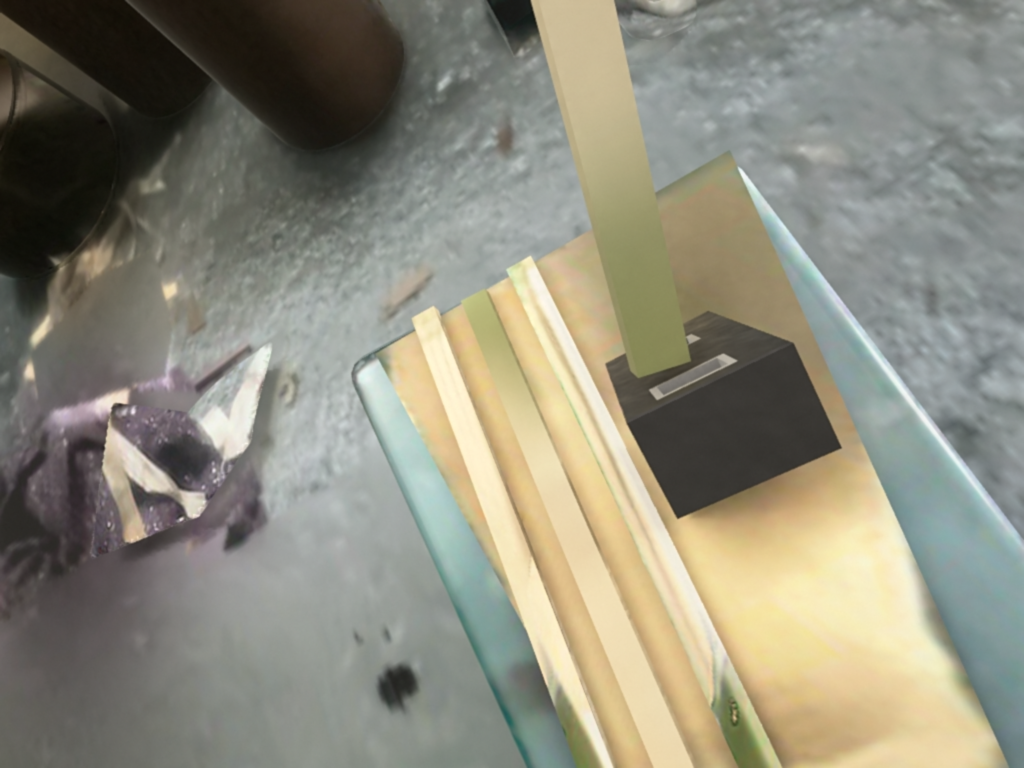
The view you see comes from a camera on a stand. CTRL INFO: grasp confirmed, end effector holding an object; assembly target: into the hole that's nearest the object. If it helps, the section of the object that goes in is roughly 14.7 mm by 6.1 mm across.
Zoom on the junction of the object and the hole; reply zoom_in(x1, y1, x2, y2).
zoom_in(470, 140, 800, 470)
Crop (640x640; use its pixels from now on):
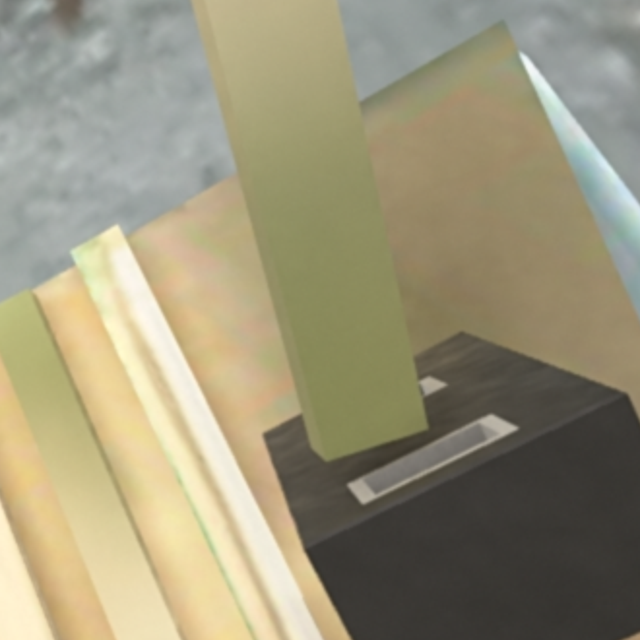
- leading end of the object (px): [369, 441]
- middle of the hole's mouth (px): [428, 458]
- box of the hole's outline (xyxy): [362, 421, 500, 496]
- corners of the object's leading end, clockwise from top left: [312, 451], [411, 415], [428, 431], [325, 467]
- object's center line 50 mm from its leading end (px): [281, 76]
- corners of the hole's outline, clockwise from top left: [362, 479], [481, 421], [500, 434], [373, 496]
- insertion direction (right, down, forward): [0.49, 0.86, 0.16]
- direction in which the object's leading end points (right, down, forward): [0.32, 0.85, 0.41]
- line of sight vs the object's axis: 63°
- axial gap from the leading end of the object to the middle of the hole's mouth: 5 mm
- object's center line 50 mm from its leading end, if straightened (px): [200, 111]
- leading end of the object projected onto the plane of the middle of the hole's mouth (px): [384, 471]
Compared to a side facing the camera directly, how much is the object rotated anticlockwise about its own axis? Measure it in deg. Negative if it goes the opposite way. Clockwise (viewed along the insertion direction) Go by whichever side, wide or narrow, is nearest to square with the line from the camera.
15
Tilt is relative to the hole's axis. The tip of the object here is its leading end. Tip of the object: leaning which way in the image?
Left
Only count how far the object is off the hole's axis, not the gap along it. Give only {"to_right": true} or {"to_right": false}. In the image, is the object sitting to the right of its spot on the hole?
{"to_right": false}
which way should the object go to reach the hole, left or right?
right
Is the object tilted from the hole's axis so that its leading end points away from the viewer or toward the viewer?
away
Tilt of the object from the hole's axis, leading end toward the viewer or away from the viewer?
away
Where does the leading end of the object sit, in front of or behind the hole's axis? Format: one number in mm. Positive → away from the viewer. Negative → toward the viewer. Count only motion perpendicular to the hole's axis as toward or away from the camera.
3
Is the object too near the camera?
No
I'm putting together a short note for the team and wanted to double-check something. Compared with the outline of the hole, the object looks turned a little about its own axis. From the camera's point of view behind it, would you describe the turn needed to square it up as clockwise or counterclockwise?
Clockwise
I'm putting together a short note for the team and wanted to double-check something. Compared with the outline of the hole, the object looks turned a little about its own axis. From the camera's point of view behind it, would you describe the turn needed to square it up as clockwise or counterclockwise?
Clockwise
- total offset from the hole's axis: 7 mm
